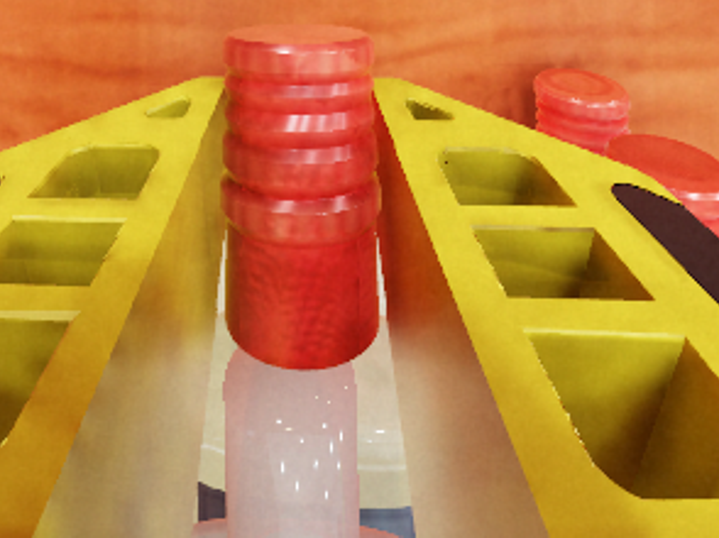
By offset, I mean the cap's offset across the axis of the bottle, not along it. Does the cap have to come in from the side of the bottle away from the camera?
No

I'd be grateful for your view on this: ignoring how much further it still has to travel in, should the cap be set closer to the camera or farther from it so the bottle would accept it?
farther

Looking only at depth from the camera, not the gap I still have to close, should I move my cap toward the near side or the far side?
Toward the far side.

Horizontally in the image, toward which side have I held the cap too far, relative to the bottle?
The right.

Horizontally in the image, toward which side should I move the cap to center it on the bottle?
The left.

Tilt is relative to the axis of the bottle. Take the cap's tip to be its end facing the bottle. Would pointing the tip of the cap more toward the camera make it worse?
Yes

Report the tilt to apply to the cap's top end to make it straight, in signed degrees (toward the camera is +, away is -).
+12°

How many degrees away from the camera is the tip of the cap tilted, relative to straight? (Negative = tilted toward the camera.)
-12°
